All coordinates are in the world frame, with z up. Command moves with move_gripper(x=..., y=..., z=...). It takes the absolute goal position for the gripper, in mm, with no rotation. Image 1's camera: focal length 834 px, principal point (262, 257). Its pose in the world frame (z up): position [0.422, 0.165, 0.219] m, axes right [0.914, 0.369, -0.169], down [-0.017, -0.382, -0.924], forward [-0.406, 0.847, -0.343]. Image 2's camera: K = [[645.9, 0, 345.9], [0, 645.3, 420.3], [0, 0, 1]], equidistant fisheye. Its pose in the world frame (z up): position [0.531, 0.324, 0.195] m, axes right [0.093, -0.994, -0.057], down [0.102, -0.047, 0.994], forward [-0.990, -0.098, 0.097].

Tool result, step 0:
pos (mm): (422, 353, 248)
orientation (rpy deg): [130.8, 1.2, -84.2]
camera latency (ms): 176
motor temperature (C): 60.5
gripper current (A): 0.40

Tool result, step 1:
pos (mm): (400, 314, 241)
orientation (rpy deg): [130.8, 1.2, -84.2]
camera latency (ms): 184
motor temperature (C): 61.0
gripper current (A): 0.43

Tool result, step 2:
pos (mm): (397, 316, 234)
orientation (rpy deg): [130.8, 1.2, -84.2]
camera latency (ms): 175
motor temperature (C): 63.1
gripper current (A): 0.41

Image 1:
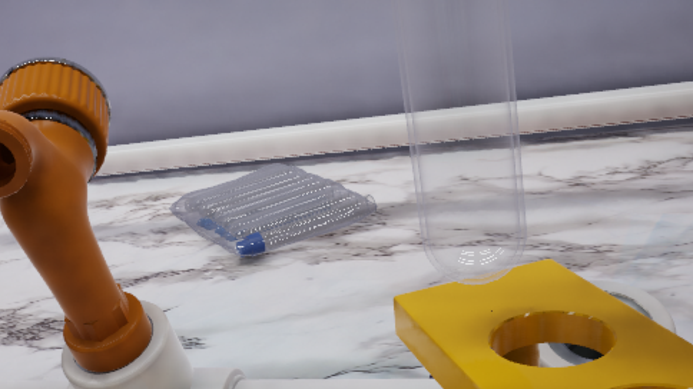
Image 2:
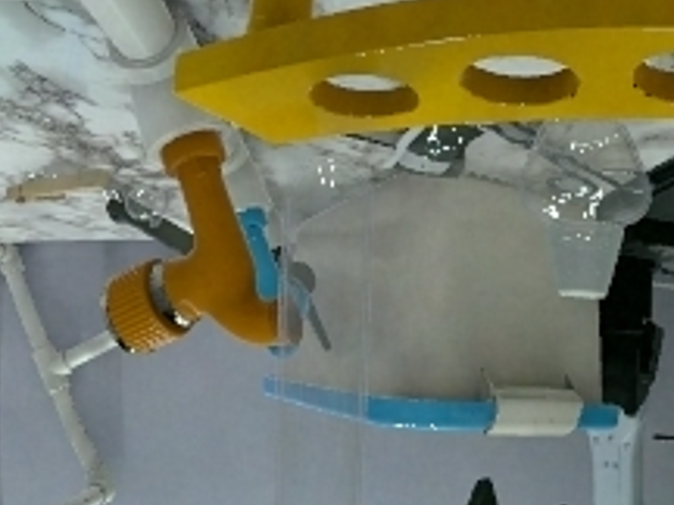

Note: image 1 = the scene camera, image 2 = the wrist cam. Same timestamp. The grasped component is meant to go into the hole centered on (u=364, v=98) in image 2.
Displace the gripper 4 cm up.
move_gripper(x=397, y=316, z=274)
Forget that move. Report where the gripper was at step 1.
(400, 314, 241)
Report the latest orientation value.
[130.8, 1.2, -84.2]
